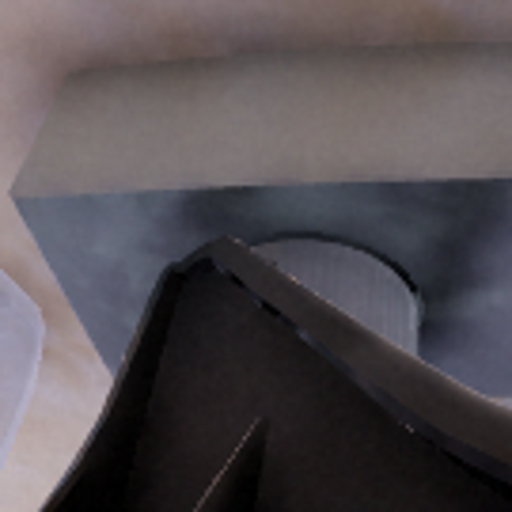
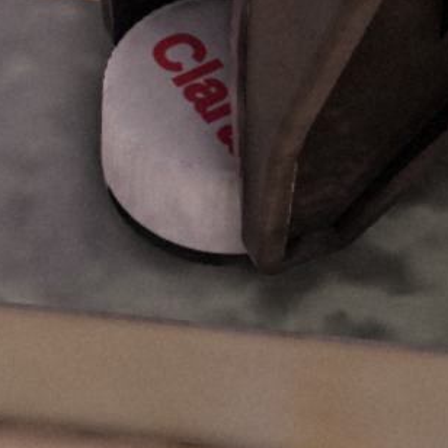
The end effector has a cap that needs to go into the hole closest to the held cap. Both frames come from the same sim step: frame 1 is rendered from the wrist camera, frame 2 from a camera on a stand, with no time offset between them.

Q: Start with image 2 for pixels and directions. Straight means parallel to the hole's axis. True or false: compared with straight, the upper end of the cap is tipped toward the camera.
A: False
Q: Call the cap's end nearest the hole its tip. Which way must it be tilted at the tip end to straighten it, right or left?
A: right
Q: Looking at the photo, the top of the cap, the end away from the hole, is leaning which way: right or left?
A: right
